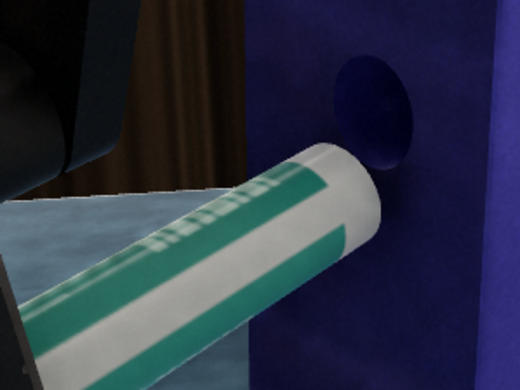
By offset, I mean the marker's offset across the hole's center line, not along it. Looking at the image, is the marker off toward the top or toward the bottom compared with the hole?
It's off toward the bottom of the image.
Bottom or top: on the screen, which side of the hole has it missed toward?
bottom
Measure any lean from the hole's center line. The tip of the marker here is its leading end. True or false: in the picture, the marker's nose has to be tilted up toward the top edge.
False
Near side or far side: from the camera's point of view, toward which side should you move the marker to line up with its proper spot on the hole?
Near side
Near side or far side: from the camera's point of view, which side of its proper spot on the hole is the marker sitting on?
Far side
